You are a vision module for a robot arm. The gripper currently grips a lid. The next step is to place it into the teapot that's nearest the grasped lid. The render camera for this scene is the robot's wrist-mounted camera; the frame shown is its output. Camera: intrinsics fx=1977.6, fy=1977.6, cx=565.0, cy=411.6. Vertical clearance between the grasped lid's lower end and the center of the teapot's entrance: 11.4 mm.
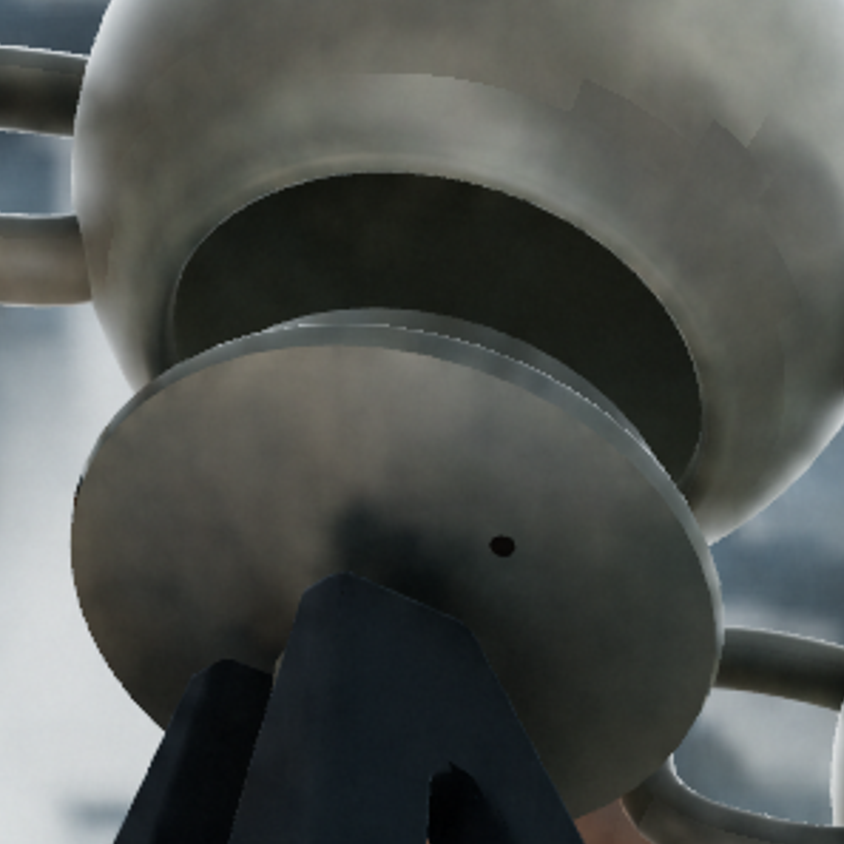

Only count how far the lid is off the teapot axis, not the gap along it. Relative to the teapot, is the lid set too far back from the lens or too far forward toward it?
Too far back from the lens, 3.7 mm.
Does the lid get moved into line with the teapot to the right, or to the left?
left
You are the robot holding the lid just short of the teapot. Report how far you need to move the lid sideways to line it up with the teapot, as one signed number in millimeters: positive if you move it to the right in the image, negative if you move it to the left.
-2.2 mm
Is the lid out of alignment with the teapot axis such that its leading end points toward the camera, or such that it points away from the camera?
Away
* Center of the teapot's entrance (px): [430, 394]
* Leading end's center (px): [417, 526]
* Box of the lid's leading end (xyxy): [158, 303, 682, 717]
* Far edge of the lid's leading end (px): [361, 702]
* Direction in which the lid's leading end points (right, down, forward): [0.15, -0.59, 0.79]
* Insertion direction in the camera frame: [0.16, -0.67, 0.72]
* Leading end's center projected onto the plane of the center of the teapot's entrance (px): [446, 431]
